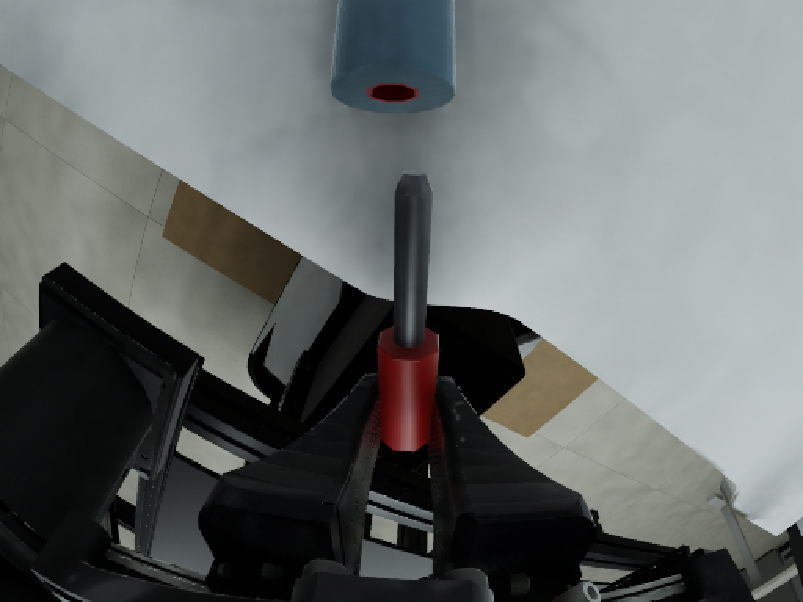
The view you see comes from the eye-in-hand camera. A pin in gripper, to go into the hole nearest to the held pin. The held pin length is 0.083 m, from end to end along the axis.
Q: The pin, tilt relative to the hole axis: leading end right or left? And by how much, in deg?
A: 0°

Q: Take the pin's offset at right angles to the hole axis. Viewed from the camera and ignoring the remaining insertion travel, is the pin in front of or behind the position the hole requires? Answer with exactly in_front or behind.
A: behind

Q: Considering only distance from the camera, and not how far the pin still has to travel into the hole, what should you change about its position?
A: Move it closer to the camera

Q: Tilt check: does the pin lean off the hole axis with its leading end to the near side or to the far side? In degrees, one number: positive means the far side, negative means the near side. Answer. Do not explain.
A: -24

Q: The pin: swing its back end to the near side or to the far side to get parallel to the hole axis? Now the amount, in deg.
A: 24° to the near side

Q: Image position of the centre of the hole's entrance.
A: [392, 93]

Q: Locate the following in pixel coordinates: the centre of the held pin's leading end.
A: [414, 172]

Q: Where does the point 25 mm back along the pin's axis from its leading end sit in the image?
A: [411, 276]

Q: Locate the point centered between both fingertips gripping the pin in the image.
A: [407, 399]

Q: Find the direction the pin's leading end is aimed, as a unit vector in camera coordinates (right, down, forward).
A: [0.02, -0.85, -0.53]

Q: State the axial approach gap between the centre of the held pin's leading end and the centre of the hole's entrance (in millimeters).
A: 15.6

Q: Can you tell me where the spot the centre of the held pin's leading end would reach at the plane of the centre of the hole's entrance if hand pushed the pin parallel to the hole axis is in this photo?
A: [415, 104]

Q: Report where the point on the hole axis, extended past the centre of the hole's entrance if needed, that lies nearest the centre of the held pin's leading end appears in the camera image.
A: [390, 166]
